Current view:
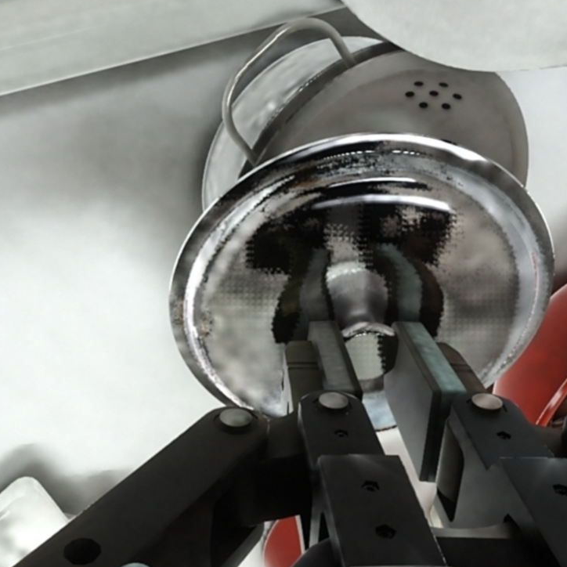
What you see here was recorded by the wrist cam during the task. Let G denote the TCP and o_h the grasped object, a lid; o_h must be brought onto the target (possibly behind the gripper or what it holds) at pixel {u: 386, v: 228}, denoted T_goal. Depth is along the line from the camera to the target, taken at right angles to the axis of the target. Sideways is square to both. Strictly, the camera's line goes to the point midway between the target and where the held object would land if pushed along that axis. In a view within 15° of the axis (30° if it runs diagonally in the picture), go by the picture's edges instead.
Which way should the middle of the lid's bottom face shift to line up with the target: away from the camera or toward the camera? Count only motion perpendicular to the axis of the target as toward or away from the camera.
away
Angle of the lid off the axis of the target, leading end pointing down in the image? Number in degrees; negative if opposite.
-18
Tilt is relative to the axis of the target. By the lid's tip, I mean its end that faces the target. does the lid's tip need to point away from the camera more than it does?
no
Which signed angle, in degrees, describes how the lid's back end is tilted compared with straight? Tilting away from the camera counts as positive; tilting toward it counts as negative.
-13°
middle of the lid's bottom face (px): (355, 309)
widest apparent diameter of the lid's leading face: 389 px
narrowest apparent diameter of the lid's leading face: 297 px
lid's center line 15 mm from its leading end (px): (364, 347)
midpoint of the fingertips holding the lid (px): (358, 357)
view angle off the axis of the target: 44 deg
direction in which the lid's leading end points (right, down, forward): [0.02, -0.63, 0.78]
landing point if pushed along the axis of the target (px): (309, 265)
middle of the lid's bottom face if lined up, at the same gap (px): (439, 268)
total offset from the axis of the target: 26 mm
